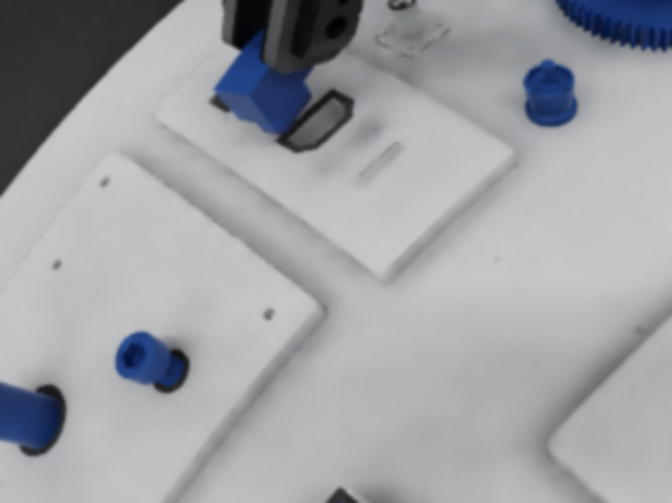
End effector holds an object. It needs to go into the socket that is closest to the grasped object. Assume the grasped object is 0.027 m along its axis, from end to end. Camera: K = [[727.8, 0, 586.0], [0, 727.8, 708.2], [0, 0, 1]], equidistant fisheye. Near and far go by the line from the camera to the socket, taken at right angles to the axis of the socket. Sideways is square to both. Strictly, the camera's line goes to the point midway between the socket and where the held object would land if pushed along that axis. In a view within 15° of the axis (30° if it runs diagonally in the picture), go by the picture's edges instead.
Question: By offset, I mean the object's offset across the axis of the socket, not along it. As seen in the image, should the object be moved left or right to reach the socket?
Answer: Right

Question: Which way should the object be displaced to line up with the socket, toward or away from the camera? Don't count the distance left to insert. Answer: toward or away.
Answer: toward

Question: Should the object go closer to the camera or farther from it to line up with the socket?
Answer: Closer
